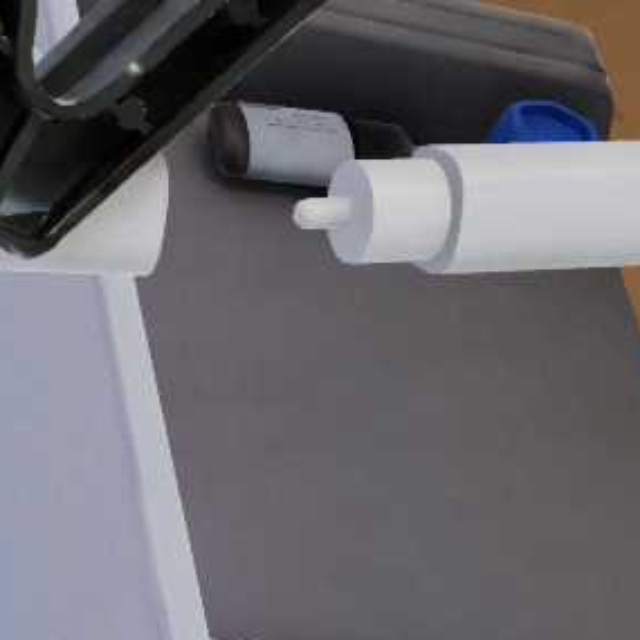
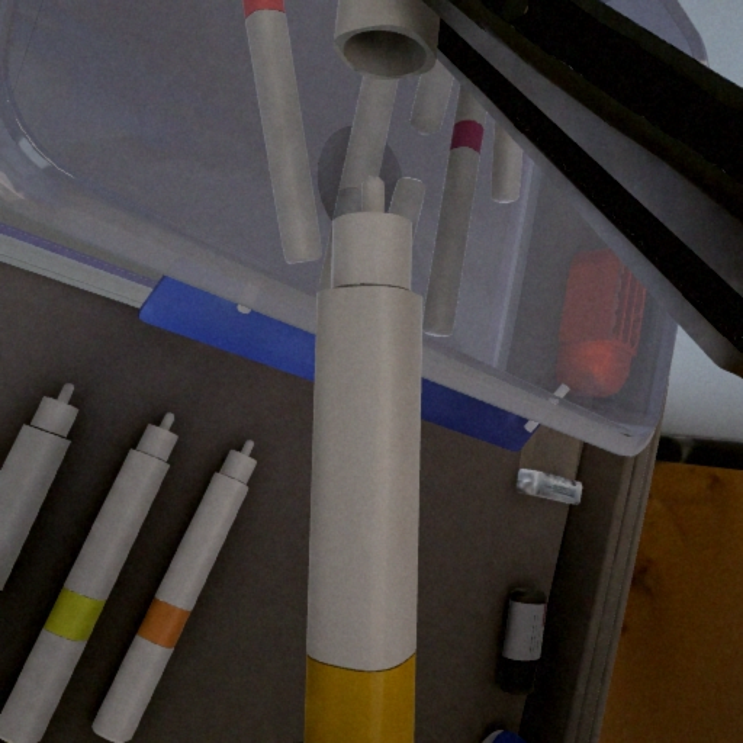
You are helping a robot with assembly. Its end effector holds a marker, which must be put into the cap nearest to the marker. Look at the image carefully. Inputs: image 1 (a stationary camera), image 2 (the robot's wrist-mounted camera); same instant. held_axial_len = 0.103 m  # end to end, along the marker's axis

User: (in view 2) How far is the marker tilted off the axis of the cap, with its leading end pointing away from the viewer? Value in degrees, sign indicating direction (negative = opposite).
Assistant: 0
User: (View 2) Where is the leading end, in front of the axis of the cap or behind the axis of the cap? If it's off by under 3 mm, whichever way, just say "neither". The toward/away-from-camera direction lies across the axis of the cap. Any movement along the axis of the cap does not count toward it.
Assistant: neither
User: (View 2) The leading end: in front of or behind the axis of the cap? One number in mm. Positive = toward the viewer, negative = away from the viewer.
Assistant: 0
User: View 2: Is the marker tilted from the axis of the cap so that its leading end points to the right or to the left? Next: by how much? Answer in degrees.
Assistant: left, 5°
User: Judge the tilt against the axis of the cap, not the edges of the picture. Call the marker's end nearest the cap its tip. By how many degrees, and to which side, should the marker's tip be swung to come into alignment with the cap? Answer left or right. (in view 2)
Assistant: 5 degrees, right
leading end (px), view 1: (294, 214)
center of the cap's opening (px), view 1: (142, 208)
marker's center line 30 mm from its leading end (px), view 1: (548, 205)
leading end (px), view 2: (373, 176)
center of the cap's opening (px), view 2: (384, 54)
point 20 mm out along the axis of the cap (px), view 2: (369, 202)
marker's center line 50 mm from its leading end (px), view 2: (363, 566)
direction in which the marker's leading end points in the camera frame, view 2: [0.02, -1.00, 0.06]
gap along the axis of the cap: 17 mm
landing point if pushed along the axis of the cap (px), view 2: (386, 53)
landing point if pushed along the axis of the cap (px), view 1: (143, 205)
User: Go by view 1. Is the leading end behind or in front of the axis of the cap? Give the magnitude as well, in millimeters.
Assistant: 0 mm
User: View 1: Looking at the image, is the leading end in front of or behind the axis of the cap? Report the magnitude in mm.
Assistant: 0 mm
